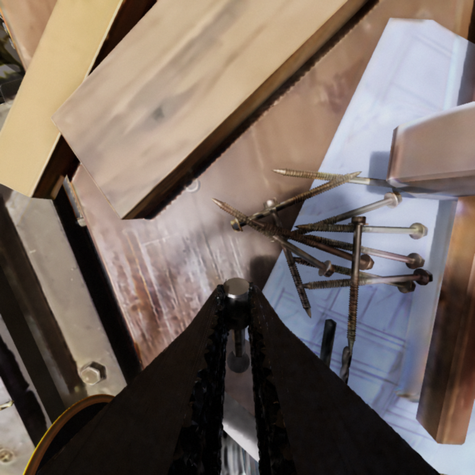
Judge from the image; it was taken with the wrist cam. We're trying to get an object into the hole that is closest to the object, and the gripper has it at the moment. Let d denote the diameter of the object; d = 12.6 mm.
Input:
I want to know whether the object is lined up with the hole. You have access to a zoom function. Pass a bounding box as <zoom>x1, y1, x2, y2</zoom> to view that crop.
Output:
<zoom>170, 280, 300, 410</zoom>
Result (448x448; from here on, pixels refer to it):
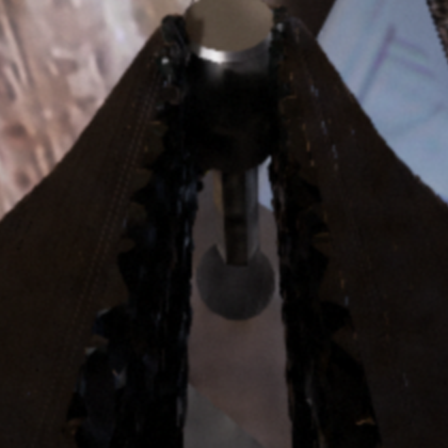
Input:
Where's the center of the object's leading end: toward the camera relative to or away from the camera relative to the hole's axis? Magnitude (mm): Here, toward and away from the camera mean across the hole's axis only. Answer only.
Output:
toward, 3.4 mm
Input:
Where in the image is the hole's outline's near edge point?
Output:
[228, 320]
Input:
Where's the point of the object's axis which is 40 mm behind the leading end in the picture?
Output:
[230, 61]
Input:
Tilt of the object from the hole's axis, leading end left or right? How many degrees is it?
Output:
right, 7 deg
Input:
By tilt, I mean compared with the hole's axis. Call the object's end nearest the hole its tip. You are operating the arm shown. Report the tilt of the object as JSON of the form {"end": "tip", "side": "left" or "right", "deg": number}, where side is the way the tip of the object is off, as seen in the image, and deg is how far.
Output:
{"end": "tip", "side": "right", "deg": 7}
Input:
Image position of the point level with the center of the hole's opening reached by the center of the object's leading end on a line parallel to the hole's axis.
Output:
[230, 298]
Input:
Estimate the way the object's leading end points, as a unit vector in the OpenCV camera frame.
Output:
[0.03, 0.87, 0.48]
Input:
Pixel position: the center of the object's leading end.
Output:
[238, 250]
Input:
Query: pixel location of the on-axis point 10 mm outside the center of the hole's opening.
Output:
[241, 242]
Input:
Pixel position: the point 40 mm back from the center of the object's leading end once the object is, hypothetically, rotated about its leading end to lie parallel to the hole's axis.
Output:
[270, 64]
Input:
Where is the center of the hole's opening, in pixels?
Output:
[235, 278]
